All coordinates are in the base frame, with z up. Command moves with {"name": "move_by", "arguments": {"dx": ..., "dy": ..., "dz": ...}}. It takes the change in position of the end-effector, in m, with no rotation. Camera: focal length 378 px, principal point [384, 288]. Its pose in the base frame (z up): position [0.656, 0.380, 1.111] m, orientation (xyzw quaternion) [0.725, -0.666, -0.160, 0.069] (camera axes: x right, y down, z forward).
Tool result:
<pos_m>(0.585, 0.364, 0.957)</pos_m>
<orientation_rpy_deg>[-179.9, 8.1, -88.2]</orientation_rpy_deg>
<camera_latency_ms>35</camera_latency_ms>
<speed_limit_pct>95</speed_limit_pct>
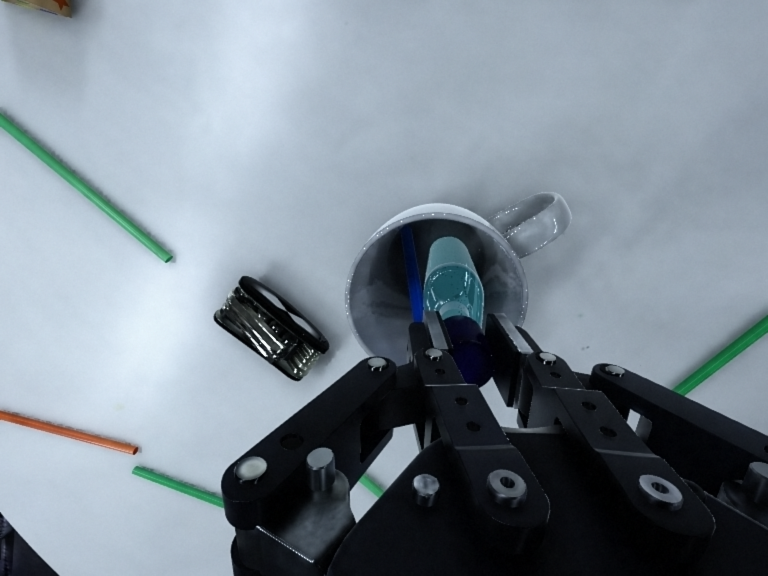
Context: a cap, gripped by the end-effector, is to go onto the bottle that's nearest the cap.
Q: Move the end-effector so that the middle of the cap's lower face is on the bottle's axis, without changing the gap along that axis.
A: {"name": "move_by", "arguments": {"dx": 0.002, "dy": 0.001, "dz": 0.000}}
